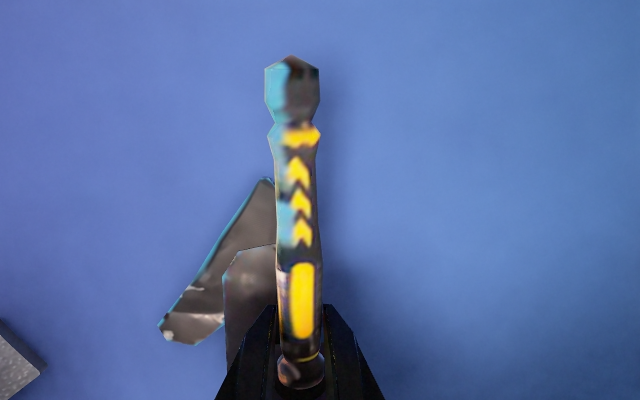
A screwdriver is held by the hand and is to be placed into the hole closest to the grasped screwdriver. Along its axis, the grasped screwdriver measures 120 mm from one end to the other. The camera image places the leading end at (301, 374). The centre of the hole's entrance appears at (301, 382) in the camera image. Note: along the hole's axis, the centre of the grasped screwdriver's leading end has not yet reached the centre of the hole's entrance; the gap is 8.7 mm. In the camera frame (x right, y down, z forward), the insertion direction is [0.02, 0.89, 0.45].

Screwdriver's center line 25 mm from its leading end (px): (299, 327)
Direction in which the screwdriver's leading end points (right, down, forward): [0.00, 0.91, 0.42]
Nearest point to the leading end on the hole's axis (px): (300, 368)
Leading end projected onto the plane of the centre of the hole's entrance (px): (302, 388)
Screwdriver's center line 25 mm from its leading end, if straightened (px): (298, 329)
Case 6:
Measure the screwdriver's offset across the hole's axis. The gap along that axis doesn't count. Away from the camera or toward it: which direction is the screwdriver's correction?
Away from the camera.
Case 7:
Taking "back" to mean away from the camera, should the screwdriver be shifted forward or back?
back
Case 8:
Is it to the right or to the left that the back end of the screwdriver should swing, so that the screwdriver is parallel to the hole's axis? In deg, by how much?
1° left
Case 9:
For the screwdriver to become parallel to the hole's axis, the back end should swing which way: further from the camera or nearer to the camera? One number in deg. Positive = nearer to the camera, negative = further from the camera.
2
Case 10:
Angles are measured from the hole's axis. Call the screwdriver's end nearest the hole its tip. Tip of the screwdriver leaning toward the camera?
Yes
